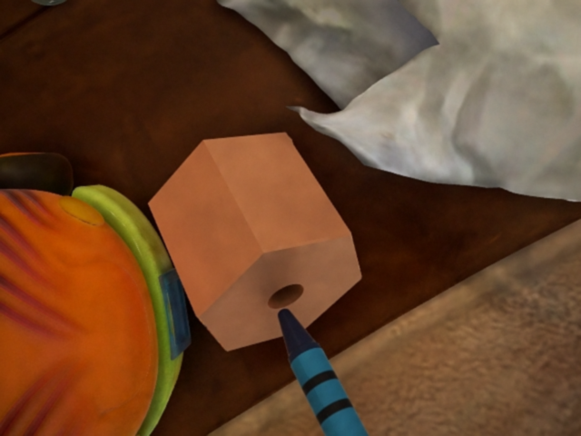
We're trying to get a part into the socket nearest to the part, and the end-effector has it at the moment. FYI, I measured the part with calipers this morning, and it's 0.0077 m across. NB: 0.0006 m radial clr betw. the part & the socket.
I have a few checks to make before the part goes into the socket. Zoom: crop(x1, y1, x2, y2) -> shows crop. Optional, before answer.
crop(200, 250, 380, 430)
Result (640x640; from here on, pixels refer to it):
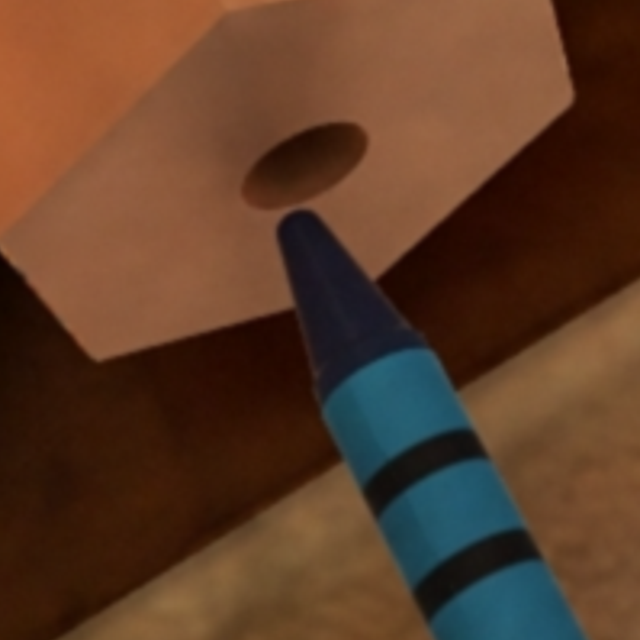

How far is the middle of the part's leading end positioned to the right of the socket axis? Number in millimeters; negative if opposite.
-2.2

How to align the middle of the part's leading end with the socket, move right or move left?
right
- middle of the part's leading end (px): [292, 215]
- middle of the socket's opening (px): [305, 166]
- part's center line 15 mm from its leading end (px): [398, 421]
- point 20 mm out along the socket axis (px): [449, 437]
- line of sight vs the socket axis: 63 degrees
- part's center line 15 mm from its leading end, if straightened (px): [398, 420]
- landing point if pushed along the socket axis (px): [275, 184]
